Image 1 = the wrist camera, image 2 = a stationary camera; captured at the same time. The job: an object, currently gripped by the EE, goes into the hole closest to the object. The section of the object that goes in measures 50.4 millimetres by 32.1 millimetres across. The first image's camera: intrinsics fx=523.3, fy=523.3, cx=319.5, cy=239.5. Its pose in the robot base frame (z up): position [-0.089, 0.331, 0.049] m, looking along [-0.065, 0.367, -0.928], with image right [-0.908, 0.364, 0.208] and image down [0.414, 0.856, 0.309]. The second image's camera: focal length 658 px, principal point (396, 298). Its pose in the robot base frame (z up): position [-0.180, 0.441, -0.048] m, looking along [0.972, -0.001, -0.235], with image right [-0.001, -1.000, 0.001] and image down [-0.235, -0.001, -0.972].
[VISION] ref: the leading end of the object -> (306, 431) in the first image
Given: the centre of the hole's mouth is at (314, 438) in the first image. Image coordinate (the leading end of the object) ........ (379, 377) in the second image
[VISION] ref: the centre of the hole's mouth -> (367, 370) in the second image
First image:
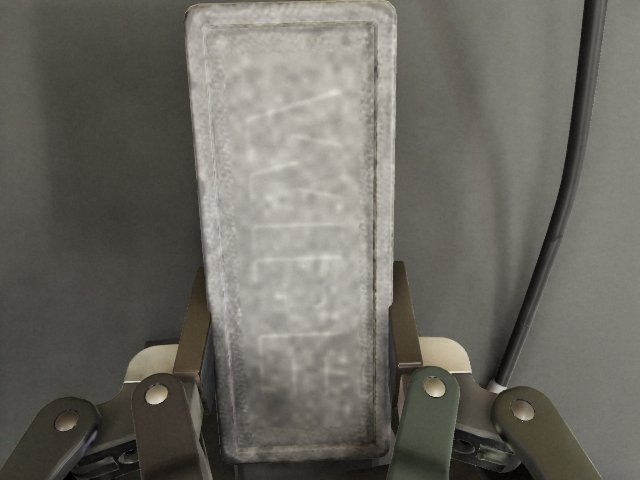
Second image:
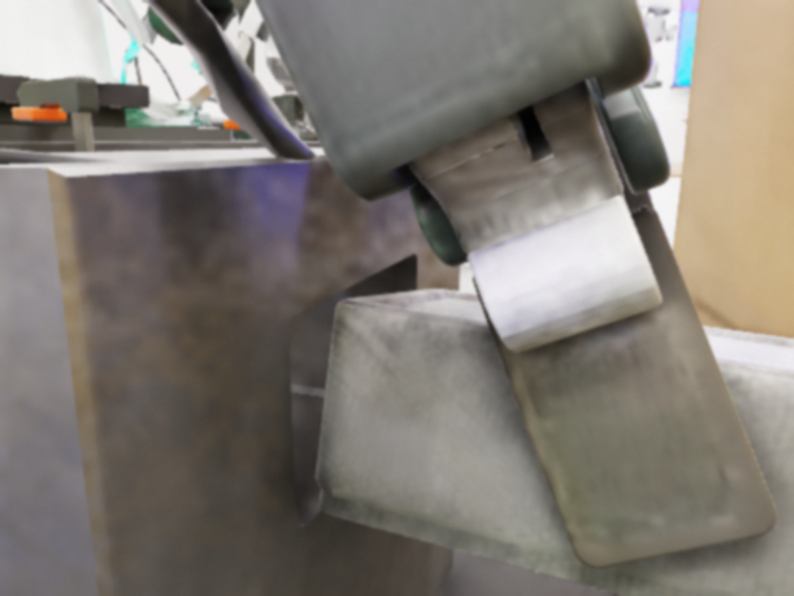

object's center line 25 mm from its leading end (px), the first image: (303, 362)
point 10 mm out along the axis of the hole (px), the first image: (313, 412)
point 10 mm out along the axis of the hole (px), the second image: (421, 377)
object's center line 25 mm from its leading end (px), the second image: (520, 405)
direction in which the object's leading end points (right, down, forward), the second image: [-0.93, -0.14, 0.33]
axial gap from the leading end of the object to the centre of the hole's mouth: 1.4 mm
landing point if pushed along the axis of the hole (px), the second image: (372, 376)
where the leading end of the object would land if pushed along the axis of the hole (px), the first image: (306, 435)
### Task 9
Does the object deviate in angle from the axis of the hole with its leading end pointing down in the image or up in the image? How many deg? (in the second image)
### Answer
3 deg up
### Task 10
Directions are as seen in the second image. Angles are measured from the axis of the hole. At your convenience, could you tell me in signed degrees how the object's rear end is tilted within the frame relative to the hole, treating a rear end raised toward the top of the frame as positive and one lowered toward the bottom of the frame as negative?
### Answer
-3°
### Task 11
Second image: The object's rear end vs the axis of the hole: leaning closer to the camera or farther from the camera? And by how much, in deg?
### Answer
1 deg farther
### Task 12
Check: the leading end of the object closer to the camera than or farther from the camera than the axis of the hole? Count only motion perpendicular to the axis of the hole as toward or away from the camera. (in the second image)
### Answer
farther
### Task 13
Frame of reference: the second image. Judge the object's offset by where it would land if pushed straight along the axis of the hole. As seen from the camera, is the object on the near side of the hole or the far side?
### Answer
far
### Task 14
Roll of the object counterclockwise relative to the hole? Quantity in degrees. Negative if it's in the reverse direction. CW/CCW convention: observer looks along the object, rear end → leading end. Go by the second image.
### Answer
-11
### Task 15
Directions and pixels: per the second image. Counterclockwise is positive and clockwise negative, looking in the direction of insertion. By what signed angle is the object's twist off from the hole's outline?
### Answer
-11°
